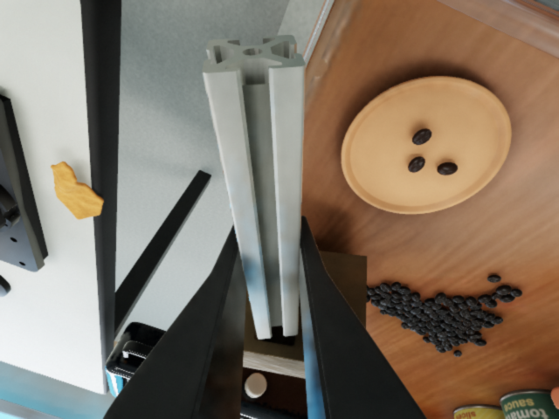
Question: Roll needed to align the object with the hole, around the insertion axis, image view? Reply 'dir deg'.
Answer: cw 17
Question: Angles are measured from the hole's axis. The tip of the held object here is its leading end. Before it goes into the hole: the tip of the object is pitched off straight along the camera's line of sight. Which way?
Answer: Toward the lens
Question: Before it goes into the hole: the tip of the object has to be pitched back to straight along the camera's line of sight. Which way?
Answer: Away from the lens
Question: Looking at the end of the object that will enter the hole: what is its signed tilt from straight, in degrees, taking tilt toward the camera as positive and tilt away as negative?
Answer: 5°
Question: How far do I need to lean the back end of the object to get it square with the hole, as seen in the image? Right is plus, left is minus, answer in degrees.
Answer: -6°
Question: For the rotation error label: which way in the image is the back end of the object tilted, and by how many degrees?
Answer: Right, 6°
